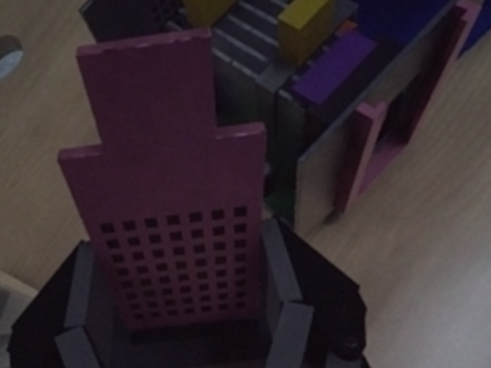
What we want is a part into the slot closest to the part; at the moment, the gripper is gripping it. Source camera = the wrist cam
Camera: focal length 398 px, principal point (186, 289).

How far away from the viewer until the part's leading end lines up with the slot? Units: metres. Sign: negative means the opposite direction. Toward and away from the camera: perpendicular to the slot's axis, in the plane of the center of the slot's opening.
0.0005

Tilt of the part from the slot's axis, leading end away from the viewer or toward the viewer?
Away

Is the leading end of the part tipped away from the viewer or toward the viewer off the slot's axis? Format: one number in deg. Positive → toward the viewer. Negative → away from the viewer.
-4

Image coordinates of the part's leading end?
(191, 320)

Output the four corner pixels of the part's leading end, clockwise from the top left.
(129, 323), (253, 309), (255, 317), (129, 331)

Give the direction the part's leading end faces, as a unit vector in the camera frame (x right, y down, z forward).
[0.11, 0.62, 0.78]

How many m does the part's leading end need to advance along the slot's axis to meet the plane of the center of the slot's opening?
0.0084 m

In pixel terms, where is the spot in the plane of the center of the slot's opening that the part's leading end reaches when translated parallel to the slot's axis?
(193, 332)
